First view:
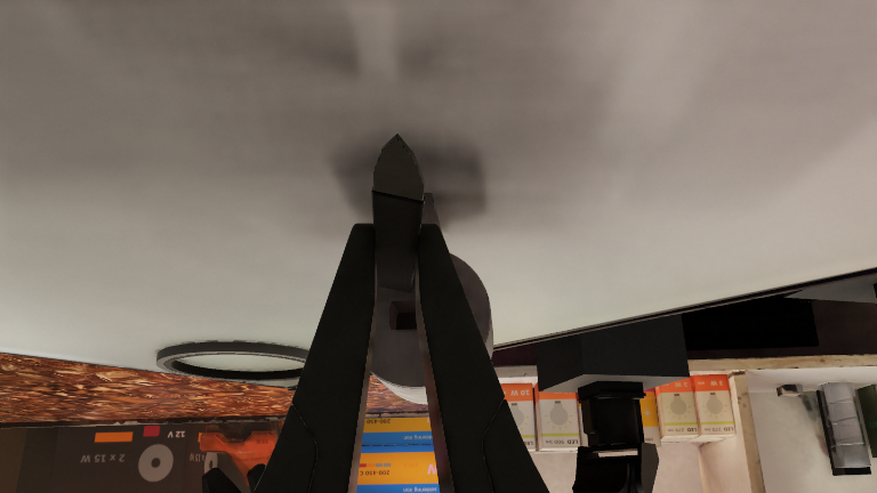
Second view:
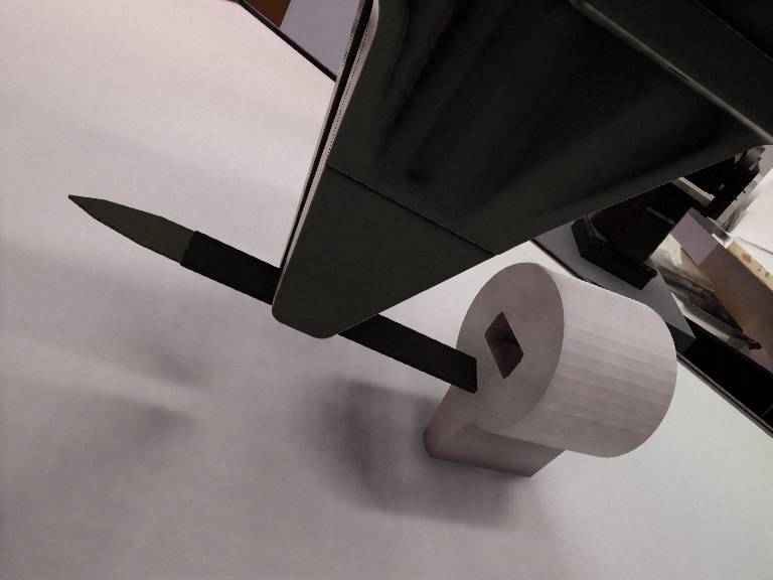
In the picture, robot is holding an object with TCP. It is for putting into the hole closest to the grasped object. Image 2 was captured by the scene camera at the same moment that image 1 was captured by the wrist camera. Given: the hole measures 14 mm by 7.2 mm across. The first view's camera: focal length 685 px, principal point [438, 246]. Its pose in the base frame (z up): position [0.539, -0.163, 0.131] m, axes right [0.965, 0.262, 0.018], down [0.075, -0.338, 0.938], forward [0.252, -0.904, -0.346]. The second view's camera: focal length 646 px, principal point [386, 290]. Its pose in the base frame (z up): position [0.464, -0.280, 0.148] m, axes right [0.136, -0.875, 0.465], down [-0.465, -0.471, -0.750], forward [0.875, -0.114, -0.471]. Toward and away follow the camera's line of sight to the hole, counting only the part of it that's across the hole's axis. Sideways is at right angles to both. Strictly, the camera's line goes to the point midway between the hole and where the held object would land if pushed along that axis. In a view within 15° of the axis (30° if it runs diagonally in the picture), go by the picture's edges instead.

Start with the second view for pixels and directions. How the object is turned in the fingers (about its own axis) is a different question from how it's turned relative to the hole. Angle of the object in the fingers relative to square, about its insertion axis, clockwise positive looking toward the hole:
+13.2°
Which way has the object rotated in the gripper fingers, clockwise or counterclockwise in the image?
Clockwise
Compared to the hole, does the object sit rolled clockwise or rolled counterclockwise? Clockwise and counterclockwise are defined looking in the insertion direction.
Clockwise
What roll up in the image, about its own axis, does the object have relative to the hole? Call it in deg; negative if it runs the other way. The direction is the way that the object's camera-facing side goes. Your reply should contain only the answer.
-11.7
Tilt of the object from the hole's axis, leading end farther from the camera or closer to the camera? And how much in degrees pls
6.4° closer
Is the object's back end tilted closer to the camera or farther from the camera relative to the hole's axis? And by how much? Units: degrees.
6.4° farther
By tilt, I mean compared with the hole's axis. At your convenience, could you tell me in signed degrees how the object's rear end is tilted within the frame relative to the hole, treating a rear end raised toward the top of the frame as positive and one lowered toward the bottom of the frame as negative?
+7.9°
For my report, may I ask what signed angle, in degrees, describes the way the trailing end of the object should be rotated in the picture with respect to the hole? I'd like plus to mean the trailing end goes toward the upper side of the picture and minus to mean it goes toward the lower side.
-7.9°
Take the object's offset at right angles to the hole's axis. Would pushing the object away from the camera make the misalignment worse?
No
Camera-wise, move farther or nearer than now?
Farther
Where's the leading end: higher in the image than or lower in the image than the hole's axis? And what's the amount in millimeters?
7.6 mm lower
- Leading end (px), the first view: [394, 286]
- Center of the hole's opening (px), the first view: [417, 314]
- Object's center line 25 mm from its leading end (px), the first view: [395, 257]
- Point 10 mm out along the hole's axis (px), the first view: [412, 303]
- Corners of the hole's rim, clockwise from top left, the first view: [389, 301], [446, 299], [446, 328], [389, 330]
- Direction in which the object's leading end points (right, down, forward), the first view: [-0.07, 0.30, 0.95]
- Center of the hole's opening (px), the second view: [503, 344]
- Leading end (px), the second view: [475, 376]
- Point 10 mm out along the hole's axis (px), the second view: [463, 332]
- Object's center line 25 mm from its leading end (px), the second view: [366, 327]
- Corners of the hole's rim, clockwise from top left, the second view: [502, 309], [524, 356], [504, 381], [483, 334]
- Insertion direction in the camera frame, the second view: [0.87, 0.27, 0.42]
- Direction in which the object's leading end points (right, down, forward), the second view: [0.86, 0.41, 0.30]
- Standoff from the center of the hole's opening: 4.9 mm
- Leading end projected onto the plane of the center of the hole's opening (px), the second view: [495, 381]
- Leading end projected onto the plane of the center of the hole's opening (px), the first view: [397, 292]
